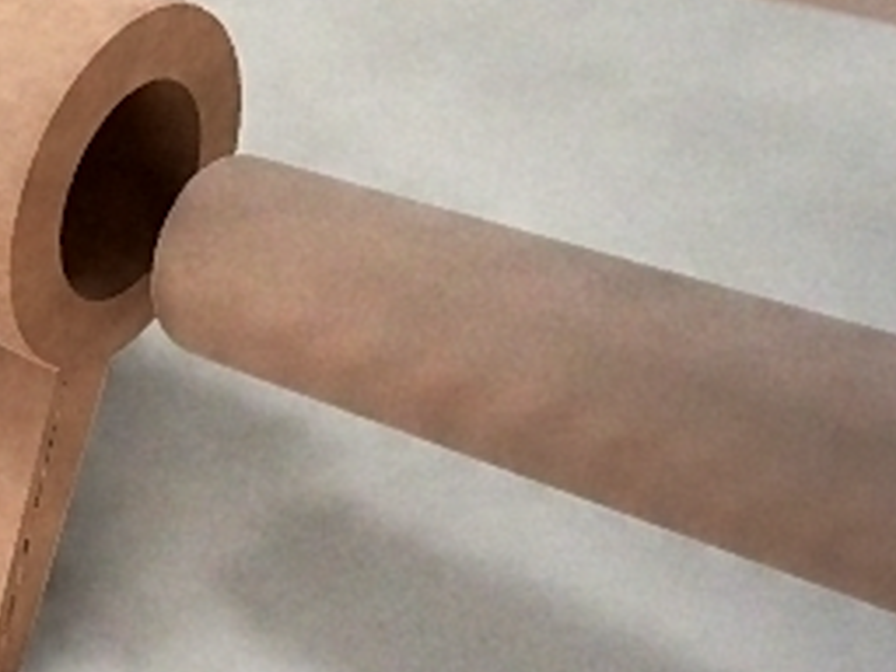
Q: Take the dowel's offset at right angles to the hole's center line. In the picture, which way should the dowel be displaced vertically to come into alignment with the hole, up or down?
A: Up
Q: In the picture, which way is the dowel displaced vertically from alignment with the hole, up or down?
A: Down
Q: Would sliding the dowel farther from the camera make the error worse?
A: Yes
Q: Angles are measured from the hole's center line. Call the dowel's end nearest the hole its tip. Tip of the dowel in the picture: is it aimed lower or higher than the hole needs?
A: lower
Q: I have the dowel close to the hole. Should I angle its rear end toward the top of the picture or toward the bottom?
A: Bottom
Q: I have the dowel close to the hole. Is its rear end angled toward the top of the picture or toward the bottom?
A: Top
